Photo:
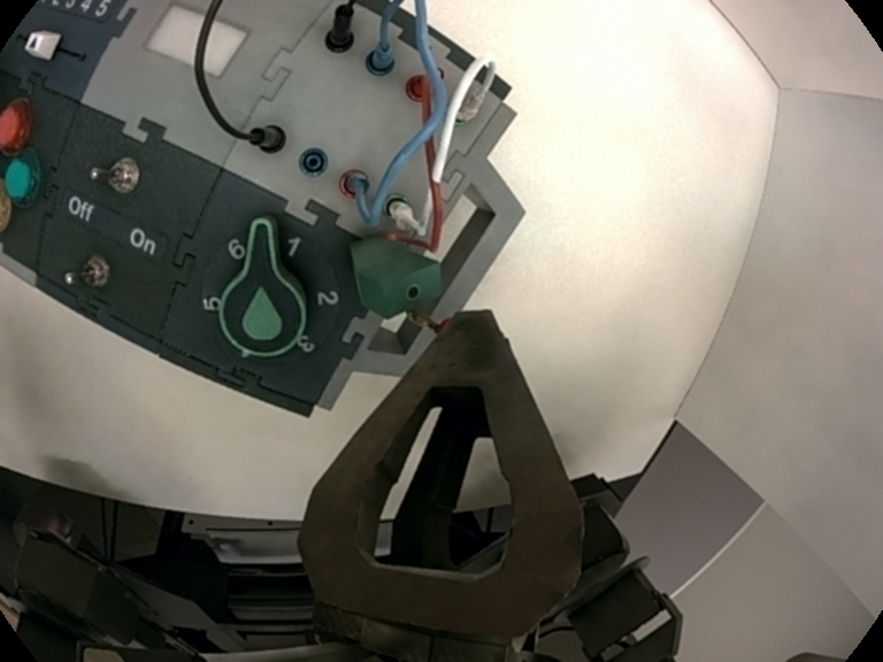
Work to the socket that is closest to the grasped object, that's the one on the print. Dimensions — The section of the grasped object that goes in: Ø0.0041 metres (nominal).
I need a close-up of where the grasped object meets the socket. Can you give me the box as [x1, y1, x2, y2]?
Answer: [360, 250, 480, 370]
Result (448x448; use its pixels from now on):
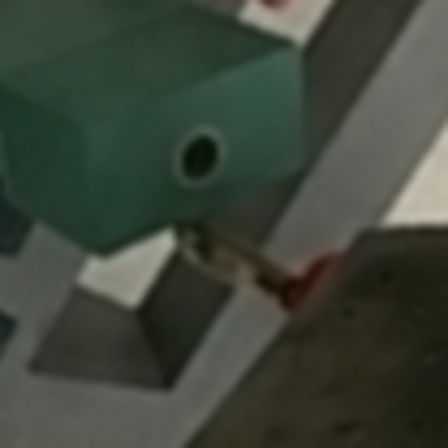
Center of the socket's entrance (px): (199, 158)
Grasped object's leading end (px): (180, 230)
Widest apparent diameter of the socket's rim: 53 px
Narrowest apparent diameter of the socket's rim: 38 px
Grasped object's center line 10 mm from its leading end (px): (253, 273)
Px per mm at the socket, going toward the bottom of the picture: 10.6
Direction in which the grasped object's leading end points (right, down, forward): [-0.70, -0.41, 0.58]
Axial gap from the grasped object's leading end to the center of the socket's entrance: 2.2 mm
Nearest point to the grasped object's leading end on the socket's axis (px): (214, 165)
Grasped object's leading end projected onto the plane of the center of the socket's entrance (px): (166, 223)
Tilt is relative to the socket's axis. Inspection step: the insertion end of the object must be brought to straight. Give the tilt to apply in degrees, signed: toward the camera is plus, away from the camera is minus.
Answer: -3°
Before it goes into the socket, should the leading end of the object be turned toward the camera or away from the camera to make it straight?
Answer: away
